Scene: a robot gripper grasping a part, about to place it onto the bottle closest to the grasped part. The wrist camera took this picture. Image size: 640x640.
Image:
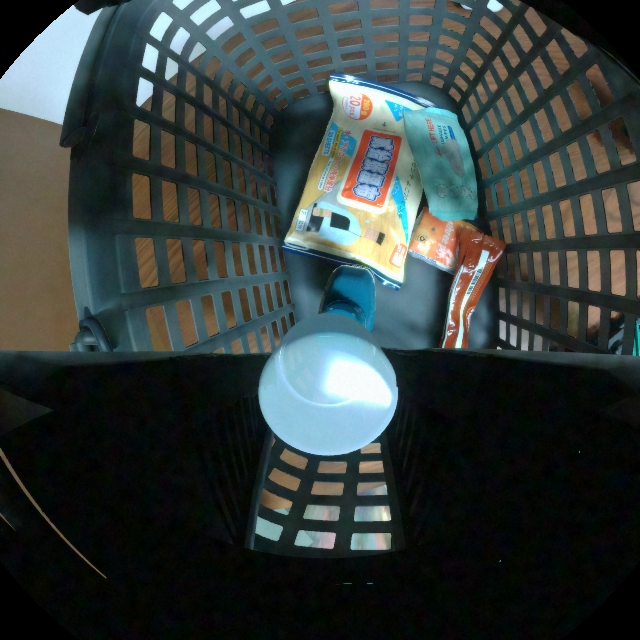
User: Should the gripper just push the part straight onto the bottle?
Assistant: No. Swing the part's back end 9.2° left, pivoting on its leading end. Move the part 5.4 mm left and 5.3 mm down in the image. Then slide it straight on.

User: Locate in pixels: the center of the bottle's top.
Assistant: (337, 332)

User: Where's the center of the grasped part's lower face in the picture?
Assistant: (328, 363)

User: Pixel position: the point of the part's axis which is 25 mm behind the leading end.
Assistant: (328, 398)

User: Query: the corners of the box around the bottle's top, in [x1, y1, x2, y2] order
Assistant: [314, 309, 360, 355]

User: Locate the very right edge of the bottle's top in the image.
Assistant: (361, 333)

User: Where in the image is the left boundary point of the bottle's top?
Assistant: (313, 331)

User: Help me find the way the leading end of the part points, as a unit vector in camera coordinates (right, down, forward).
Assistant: [0.03, -0.19, 0.98]

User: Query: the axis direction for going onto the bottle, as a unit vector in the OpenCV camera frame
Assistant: [0.19, -0.19, 0.96]

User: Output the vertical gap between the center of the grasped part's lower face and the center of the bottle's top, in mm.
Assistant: 61.5 mm

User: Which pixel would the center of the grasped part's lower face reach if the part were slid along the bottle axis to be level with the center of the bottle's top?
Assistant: (347, 323)

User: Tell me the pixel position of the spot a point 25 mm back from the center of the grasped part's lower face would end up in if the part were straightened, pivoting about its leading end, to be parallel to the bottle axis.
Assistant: (311, 399)

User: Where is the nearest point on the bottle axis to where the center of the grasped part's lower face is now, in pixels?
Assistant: (312, 377)

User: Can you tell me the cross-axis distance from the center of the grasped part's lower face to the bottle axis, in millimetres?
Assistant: 7.6 mm
